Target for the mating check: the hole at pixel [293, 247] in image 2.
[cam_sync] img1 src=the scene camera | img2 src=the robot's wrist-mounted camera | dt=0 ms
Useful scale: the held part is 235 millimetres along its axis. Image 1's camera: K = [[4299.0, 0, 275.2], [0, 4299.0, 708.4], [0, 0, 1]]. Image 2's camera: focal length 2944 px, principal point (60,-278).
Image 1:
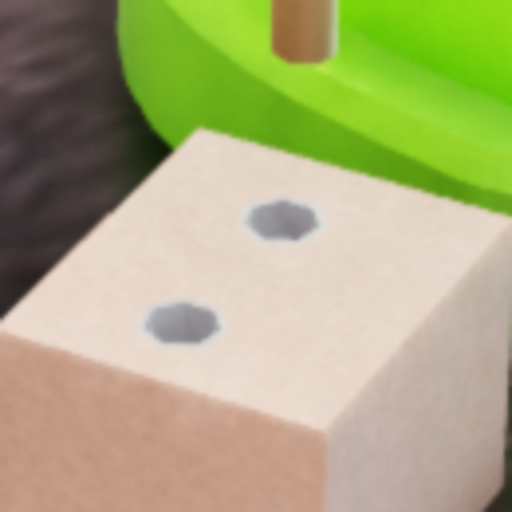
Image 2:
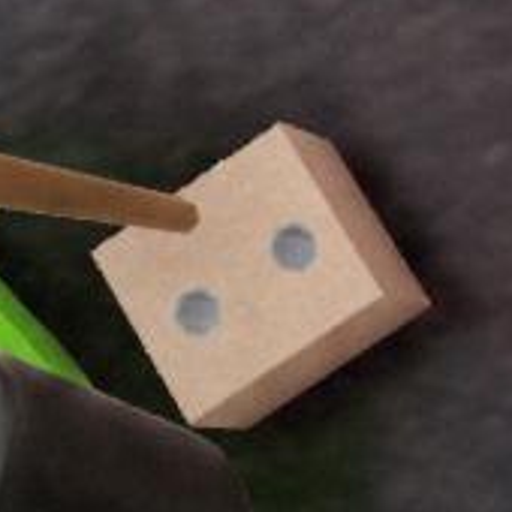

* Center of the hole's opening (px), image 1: (181,323)
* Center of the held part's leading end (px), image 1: (303,49)
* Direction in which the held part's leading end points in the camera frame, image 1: [-0.02, 0.79, 0.61]
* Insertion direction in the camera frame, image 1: [-0.02, 0.78, 0.63]
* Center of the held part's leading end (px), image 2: (182,216)
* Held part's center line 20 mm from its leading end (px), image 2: (126,205)
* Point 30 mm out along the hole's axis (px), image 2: (221,229)
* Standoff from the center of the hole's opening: 21.1 mm
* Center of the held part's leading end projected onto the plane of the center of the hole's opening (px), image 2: (234,229)
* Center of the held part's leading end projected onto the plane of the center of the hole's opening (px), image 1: (297,310)

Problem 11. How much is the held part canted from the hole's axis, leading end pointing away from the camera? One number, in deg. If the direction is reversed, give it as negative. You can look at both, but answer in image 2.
0

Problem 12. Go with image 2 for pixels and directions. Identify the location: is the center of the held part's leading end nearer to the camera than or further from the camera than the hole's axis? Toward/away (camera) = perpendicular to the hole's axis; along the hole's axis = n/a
Further

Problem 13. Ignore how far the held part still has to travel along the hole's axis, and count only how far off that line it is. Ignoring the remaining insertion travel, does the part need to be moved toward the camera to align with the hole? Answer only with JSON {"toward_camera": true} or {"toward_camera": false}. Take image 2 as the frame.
{"toward_camera": true}

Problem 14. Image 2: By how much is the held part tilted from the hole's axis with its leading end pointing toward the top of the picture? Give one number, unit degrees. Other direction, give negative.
+1

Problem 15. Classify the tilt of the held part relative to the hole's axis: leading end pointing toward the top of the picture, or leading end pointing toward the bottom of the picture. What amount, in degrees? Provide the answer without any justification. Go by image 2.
1 degree up
